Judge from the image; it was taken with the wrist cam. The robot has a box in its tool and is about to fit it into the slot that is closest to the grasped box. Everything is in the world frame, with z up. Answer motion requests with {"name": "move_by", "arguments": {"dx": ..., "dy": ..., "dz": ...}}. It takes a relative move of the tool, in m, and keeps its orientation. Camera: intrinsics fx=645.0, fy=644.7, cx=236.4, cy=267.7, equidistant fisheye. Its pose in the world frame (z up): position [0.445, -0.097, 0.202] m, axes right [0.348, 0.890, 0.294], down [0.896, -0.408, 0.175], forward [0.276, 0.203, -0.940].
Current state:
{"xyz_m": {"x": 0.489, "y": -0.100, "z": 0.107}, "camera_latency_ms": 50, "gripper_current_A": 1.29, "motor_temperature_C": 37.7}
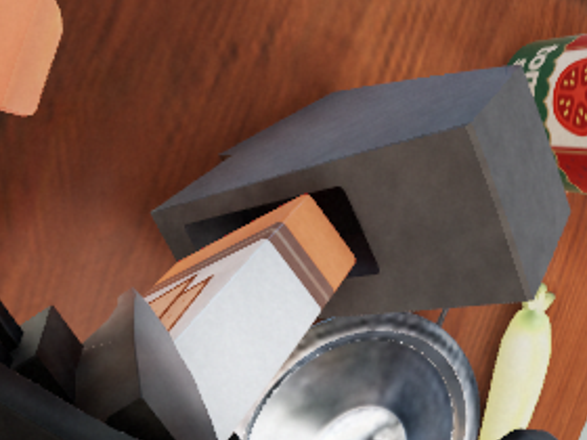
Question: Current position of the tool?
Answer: {"x": 0.489, "y": -0.100, "z": 0.107}
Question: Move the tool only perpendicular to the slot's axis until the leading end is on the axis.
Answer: {"name": "move_by", "arguments": {"dx": 0.000, "dy": 0.000, "dz": 0.000}}
